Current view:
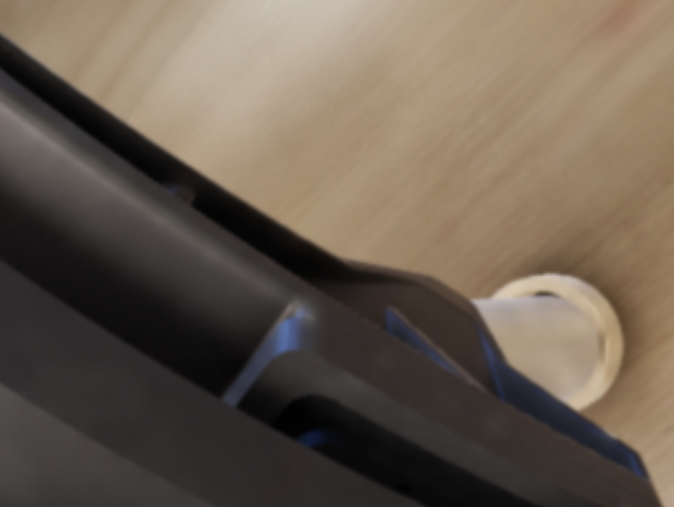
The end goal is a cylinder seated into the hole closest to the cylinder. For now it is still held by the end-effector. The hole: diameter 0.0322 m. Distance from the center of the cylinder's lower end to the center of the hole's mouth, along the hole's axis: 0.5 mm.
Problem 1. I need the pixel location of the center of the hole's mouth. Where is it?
(538, 349)
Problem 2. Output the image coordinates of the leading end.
(549, 348)
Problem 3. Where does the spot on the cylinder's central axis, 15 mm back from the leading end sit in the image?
(527, 353)
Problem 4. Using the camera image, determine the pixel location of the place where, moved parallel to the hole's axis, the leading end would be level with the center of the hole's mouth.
(549, 348)
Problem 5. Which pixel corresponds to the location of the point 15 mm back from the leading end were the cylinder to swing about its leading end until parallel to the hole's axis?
(527, 354)
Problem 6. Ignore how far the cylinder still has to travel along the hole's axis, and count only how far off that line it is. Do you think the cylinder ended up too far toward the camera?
Yes
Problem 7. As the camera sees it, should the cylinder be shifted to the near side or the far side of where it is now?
the far side
